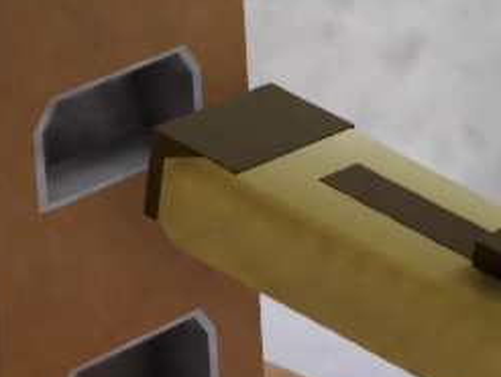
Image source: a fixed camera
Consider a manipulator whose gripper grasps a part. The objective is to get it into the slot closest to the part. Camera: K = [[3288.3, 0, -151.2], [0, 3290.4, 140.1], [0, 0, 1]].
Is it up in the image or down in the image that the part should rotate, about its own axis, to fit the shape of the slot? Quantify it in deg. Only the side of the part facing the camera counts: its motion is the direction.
down, 1 degree
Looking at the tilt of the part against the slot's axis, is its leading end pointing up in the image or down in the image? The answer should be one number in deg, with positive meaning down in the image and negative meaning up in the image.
-11
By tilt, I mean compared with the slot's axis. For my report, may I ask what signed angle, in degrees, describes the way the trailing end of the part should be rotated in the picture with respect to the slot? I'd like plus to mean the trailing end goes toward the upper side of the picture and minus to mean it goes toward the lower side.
+11°
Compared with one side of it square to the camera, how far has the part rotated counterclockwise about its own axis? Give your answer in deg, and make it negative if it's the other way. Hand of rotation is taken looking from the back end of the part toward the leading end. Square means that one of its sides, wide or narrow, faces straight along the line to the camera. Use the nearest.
+34
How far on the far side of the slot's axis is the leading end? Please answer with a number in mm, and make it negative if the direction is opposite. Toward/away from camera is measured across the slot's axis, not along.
+0.5
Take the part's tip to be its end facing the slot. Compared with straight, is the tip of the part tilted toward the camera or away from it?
The tip is tilted 4° toward the camera.
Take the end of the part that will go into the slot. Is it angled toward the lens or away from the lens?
Toward the lens
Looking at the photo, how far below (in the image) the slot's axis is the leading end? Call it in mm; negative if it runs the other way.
-0.2
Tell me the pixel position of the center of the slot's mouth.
(120, 125)
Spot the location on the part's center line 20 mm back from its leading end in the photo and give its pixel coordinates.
(323, 209)
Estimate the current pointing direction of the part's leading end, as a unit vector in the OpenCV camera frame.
[-0.65, -0.39, 0.65]
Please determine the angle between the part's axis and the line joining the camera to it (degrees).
55 degrees
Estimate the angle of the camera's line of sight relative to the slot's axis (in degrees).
48 degrees
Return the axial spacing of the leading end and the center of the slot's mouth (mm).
15.1 mm
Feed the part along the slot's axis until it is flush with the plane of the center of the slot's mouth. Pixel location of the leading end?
(123, 124)
